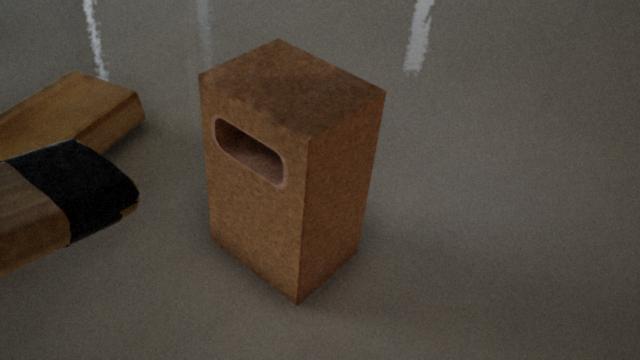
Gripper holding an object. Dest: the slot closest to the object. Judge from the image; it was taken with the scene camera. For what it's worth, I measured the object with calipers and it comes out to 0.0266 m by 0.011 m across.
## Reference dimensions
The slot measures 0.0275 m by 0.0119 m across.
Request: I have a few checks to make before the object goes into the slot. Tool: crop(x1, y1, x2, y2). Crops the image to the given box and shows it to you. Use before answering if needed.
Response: crop(0, 0, 360, 360)
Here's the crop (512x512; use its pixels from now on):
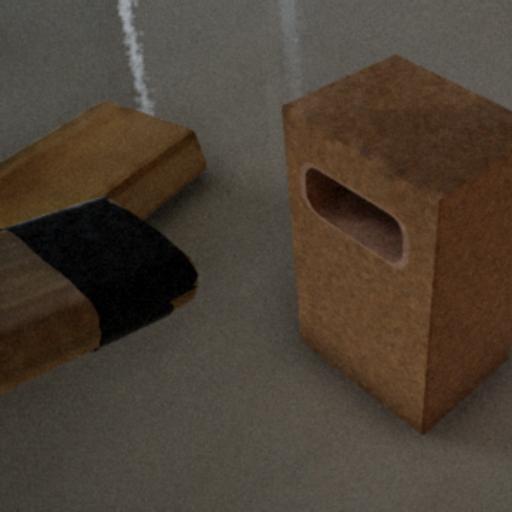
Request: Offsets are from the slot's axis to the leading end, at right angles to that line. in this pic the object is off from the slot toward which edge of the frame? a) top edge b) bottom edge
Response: a
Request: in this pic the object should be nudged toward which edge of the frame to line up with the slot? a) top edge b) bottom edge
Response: b
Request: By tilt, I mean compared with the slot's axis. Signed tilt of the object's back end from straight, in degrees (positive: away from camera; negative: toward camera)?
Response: -10°
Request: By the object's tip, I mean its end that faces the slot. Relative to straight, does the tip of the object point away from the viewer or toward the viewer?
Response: away
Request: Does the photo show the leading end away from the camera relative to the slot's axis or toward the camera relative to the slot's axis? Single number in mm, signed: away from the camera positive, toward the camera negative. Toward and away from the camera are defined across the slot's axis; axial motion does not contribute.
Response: 6
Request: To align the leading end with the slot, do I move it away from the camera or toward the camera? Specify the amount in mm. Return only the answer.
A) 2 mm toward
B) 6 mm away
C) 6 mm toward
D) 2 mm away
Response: C
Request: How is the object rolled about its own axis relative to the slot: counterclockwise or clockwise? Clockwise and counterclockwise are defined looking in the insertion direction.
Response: Clockwise
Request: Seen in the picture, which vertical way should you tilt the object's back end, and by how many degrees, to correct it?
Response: Down, 5°
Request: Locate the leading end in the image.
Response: [151, 246]
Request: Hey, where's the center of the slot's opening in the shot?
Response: [352, 215]
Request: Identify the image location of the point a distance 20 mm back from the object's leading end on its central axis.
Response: [41, 290]
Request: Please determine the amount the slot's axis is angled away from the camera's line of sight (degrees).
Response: 57°
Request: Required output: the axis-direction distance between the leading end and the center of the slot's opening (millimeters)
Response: 35 mm
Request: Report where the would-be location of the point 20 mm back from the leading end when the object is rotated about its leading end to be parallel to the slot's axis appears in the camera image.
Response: [41, 304]
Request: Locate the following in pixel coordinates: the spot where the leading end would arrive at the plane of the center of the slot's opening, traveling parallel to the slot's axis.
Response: [305, 166]
